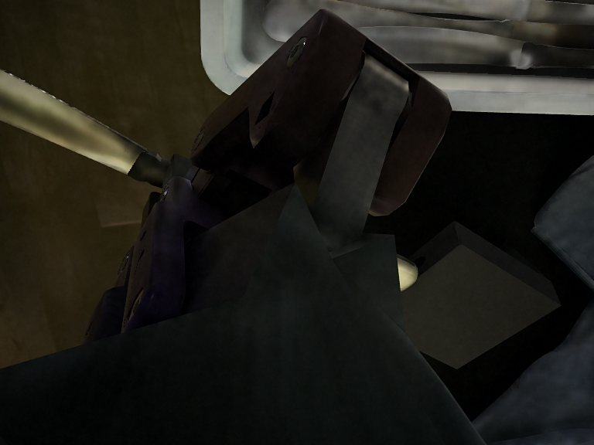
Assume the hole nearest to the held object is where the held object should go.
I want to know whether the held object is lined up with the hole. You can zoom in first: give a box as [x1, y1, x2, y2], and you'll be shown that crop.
[360, 260, 460, 360]
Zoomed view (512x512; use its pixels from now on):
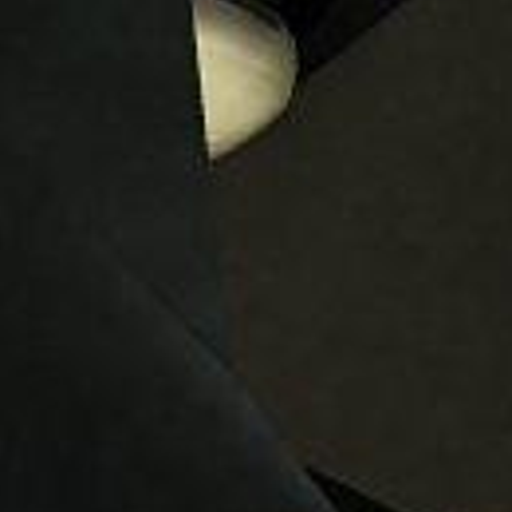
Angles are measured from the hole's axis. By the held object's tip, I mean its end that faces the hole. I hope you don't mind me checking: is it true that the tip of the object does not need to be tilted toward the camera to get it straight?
No
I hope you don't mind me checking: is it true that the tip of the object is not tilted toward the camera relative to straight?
Yes
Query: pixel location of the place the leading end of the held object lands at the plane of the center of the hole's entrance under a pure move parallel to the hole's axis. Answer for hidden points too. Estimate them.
(285, 135)
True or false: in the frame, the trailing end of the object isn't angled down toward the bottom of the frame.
False
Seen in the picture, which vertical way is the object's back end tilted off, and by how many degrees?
Down, 3.4°
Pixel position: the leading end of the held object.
(259, 121)
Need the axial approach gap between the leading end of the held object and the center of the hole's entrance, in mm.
3
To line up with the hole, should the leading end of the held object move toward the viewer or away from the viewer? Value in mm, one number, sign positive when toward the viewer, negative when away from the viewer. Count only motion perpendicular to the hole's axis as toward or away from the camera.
-10
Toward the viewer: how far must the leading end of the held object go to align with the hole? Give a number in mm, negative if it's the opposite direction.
-10
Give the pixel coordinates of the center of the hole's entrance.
(241, 60)
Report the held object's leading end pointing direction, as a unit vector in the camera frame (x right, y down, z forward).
[0.81, 0.37, 0.46]
